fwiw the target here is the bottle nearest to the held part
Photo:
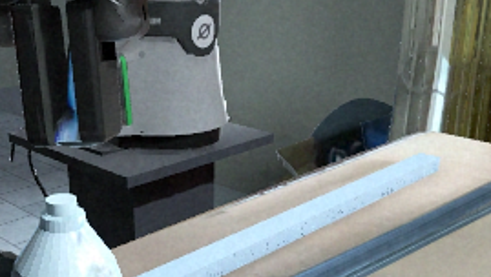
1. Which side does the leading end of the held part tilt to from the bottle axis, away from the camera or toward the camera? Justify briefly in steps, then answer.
If it were straight, the held part would be seen about 74° from end-on
It's seen about 98° from end-on
Its rear end leans 98 - 74 = 24° away from the camera, so its leading end points toward the camera
=> Toward

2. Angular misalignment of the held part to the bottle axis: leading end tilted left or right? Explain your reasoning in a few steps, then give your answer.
Leading end at [75, 143]
10 mm back along its center line: [75, 109]
If it were straight, that would be at [72, 109]
The difference has a component of 3.0 px right
At about 3.54 px/mm, that's 3.0 / 3.54 = 0.8 mm
Its rear end leans asin(0.8 / 10) = 5° that way, so its leading end points left
=> Left

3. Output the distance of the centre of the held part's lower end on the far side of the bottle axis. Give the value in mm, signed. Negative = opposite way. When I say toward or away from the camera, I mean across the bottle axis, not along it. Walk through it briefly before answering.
Leading end at [75, 143], bottle at [61, 198]
Gap along the axis ≈ 15.0 mm
Pushed straight on, it lands at [78, 192]
Its miss has a component of 5.0 px away from the camera
Scale that way ≈ 1.19 px/mm
Offset = 5.0 / 1.19 = 4.2 mm
=> +4.2

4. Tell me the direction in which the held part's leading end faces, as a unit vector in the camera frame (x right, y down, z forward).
[0.00, 1.00, -0.01]

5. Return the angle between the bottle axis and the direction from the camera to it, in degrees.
69 degrees

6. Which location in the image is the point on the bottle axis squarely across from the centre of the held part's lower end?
[56, 149]
